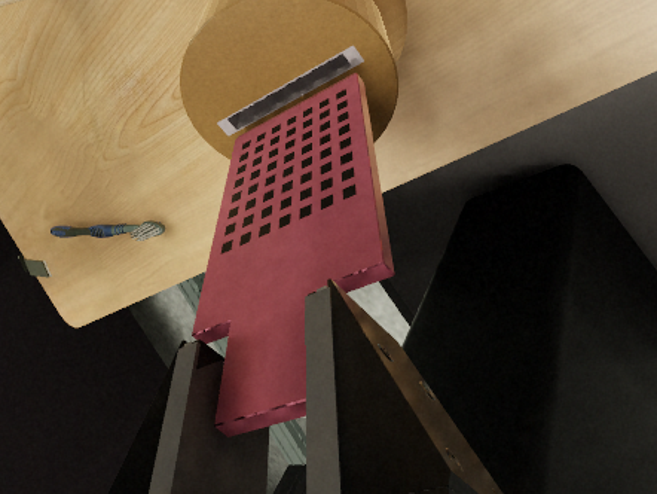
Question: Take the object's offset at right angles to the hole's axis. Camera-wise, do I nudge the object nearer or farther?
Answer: farther
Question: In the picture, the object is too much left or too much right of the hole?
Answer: Too much right
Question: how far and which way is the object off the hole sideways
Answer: 4 mm right
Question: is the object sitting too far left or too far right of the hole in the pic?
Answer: too far right
